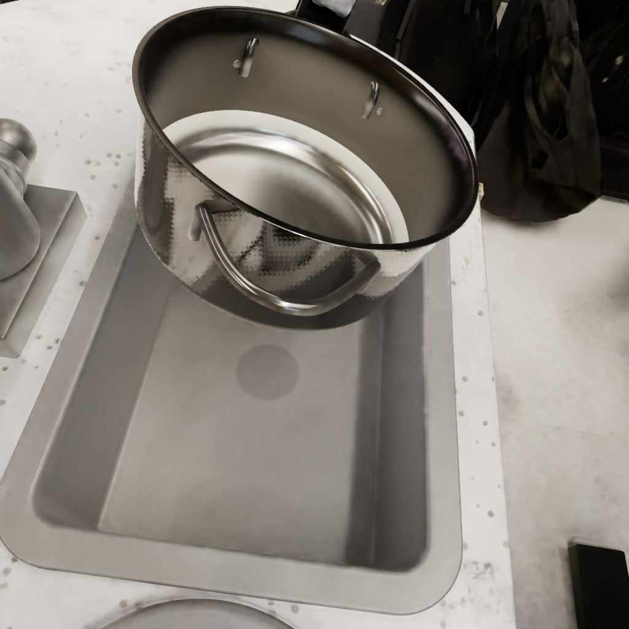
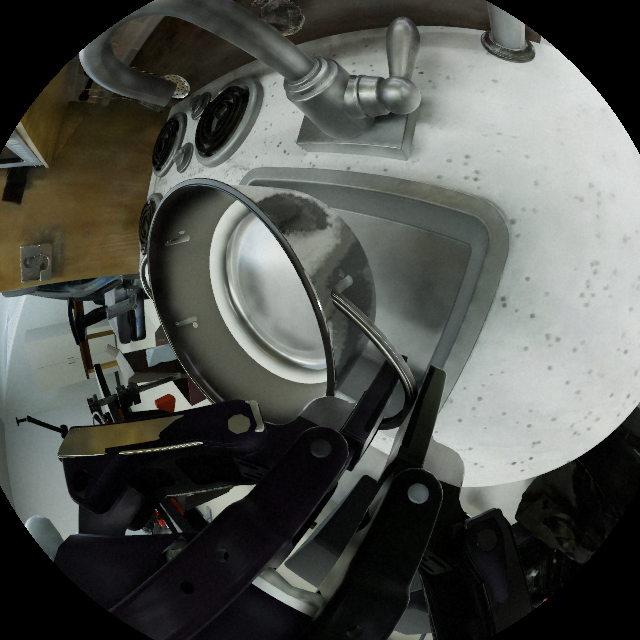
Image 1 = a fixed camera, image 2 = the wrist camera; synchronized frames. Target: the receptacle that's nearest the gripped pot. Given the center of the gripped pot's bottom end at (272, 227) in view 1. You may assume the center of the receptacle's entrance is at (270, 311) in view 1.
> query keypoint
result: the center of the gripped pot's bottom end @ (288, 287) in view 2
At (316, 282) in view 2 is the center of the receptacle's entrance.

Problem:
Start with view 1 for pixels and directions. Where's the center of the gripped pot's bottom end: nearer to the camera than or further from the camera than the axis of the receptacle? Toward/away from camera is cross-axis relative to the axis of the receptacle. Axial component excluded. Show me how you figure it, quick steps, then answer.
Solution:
View 1: leading end at (272, 227), receptacle at (270, 311)
View 2: leading end at (288, 287), receptacle at (316, 282)
Let g be the gap along the axis, d the offset away from view 1's camera, and s the offset to the right in view 1
s ≈ -1.9 mm
In view 1 it looks 36.7 mm out along the axis: 0.55 g + 0.83 d + 0.01 s = 36.7
In view 2 it looks 17.1 mm out along the axis: 0.56 g - 0.79 d + 0.23 s = 17.1
Solving: g = 48.4 mm, d = 12.1 mm
Answer: further
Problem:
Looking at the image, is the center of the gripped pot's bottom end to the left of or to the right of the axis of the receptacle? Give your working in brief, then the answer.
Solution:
Leading end at (272, 227), receptacle at (270, 311)
Gap along the axis ≈ 48.2 mm
Pushed straight in, it lands at (268, 291)
Its miss has a component of 3.8 px to the left
Scale that way ≈ 1.98 px/mm
Offset = 3.8 / 1.98 = 1.9 mm
Answer: left
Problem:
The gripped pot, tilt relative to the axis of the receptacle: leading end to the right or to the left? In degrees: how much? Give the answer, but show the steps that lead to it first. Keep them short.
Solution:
Leading end at (272, 227)
50 mm back along its center line: (310, 136)
If it were straight, that would be at (278, 134)
The difference has a component of 31.9 px to the right
At about 2.72 px/mm, that's 31.9 / 2.72 = 11.7 mm
Its rear end leans asin(11.7 / 50) = 14° that way, so its leading end points to the left
Answer: 14° left
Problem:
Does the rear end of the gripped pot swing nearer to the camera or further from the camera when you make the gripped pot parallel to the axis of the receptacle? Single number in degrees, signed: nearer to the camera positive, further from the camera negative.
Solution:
+3
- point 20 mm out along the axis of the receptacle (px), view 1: (272, 287)
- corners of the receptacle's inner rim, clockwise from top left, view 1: (170, 140), (424, 180), (427, 577), (20, 522)
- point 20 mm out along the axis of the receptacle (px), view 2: (300, 284)
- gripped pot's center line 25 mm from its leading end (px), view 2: (259, 301)
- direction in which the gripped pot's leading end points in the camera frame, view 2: [0.52, -0.40, 0.75]
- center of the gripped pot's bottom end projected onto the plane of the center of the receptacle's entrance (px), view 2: (329, 283)
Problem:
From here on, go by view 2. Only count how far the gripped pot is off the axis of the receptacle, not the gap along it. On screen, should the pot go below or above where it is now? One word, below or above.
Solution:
above
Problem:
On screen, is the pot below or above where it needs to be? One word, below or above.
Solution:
below
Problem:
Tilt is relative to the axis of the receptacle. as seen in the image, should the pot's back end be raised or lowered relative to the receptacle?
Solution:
it should be raised.
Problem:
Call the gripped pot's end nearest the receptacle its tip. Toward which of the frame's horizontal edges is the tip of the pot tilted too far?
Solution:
Toward the top edge
